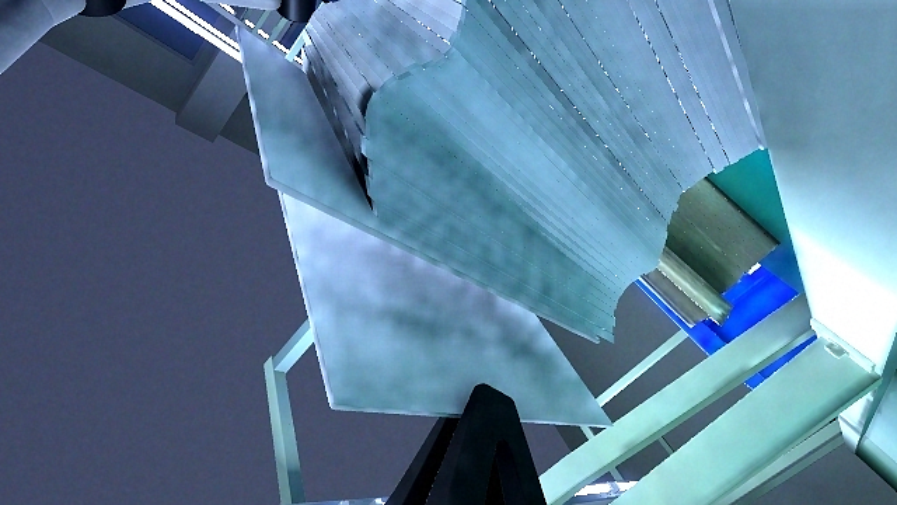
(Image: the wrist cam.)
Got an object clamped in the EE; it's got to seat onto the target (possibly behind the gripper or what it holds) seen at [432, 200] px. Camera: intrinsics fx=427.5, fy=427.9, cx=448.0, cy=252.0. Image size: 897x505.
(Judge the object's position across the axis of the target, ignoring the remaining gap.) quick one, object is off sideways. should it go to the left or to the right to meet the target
to the left
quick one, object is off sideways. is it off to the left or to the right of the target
to the right
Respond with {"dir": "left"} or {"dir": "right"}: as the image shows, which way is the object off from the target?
{"dir": "right"}
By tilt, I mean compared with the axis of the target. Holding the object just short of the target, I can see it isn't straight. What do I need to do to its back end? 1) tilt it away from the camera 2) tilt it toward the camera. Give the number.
2
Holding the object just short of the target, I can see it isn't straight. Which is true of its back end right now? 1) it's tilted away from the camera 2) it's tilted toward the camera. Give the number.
1
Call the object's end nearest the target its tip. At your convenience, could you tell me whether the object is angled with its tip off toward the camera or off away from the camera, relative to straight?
Toward
